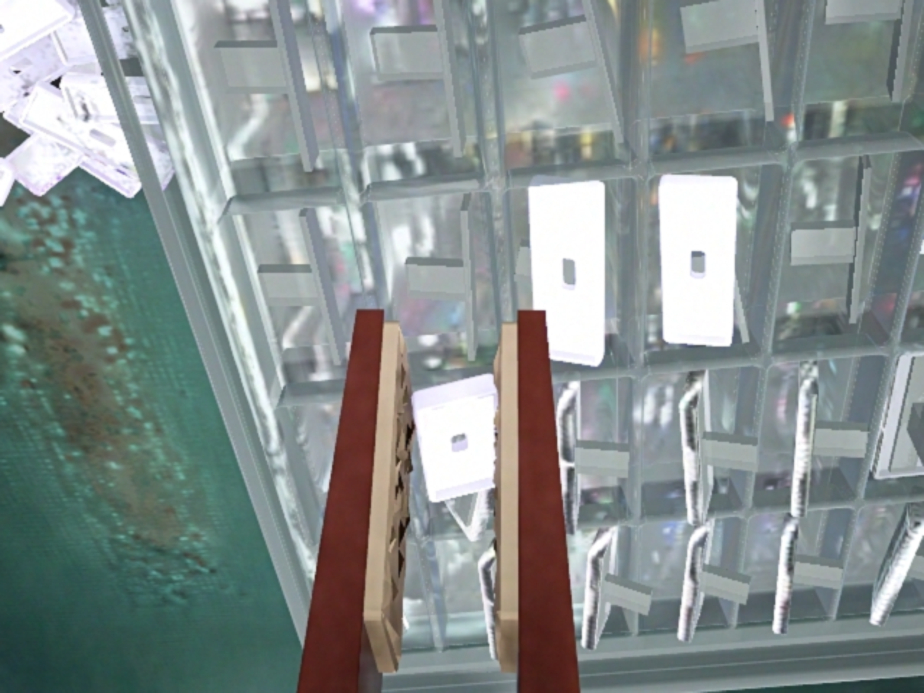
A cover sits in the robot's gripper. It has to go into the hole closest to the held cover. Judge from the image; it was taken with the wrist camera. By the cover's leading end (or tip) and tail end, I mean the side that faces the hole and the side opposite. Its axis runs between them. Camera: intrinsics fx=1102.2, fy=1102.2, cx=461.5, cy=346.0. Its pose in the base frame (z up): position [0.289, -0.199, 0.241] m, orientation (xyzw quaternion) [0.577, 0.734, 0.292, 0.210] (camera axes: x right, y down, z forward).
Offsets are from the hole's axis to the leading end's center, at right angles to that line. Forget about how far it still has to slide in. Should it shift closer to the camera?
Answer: Yes
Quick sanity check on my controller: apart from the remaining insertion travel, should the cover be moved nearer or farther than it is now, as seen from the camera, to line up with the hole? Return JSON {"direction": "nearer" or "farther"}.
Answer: {"direction": "nearer"}
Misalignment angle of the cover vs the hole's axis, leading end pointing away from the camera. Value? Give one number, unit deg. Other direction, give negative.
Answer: -19.0
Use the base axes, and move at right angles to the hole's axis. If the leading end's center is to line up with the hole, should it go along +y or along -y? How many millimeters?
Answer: 2.9 mm -y
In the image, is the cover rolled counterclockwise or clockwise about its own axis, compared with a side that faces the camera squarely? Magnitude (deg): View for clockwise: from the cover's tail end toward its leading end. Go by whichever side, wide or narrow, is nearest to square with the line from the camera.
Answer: 4.1° clockwise
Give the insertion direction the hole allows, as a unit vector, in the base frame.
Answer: [0.00, 0.00, -1.00]
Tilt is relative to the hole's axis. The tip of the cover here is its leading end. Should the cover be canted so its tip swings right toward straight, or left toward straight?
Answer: Right
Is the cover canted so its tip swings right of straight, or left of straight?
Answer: Left
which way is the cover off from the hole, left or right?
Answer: right
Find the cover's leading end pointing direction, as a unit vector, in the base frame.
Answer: [-0.25, -0.29, -0.92]
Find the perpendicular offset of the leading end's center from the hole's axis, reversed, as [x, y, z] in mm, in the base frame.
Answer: [-1.4, -2.9, 0.0]
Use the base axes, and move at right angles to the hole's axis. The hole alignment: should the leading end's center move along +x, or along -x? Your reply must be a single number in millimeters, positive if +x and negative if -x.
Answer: -1.4
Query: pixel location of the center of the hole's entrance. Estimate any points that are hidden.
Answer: (438, 298)
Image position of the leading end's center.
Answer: (457, 433)
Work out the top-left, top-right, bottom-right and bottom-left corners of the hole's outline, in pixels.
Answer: (357, 204), (490, 191), (508, 379), (393, 389)
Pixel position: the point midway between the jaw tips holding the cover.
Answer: (453, 362)
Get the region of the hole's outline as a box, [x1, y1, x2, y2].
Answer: [357, 191, 508, 389]
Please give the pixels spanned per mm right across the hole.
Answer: 5.9
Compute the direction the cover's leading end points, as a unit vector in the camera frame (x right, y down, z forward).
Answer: [-0.25, -0.85, 0.47]
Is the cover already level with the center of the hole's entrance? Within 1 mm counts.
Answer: No
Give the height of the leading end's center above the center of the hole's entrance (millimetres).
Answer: 29.8
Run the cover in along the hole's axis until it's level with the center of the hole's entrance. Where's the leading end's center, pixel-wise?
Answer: (452, 307)
